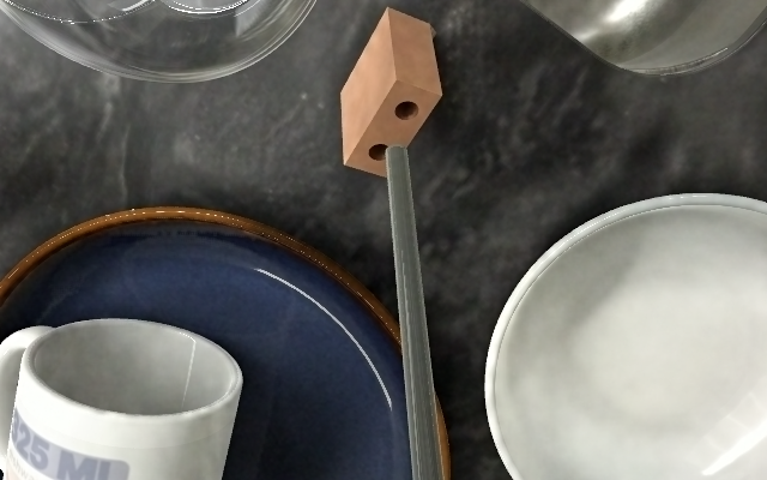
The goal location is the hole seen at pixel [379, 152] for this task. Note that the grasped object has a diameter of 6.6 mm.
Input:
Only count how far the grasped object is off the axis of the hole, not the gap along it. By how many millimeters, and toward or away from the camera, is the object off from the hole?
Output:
8 mm toward the camera.

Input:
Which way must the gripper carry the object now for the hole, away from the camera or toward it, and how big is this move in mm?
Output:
Away from the camera, 8 mm.

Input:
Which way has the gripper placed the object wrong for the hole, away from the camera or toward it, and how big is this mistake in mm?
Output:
Toward the camera, 8 mm.

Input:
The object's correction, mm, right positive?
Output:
-5 mm
